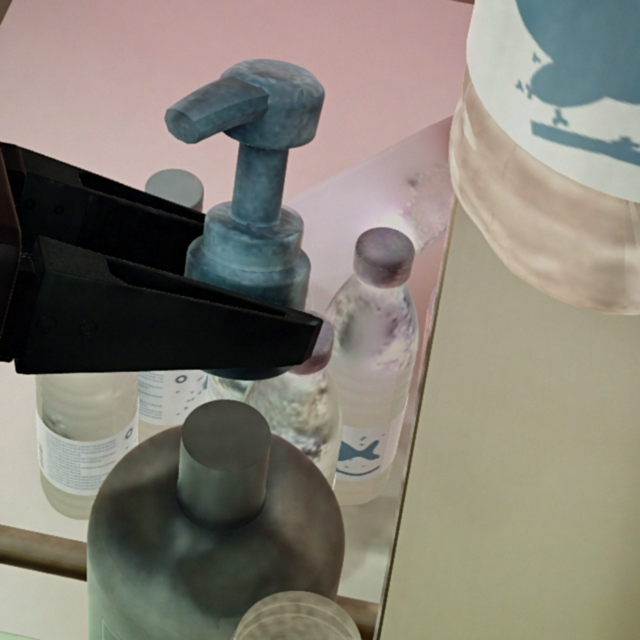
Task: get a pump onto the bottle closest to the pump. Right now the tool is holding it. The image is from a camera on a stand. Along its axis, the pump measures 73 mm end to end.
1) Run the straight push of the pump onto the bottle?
Not yet. Swing the pump's back end 22 degrees nearer to the camera, pivoting on its bottom. Move the pump 0.7 mm to the left and 3.5 mm further from the camera. Then slide it straight on.
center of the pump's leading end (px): [237, 351]
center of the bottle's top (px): [226, 434]
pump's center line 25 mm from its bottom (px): [249, 259]
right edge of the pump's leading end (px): [297, 359]
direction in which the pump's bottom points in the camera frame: [-0.14, 0.88, 0.45]
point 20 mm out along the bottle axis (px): [230, 387]
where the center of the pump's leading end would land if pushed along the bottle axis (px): [228, 445]
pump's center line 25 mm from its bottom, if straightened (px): [243, 283]
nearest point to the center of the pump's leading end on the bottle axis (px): [235, 340]
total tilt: 22 degrees
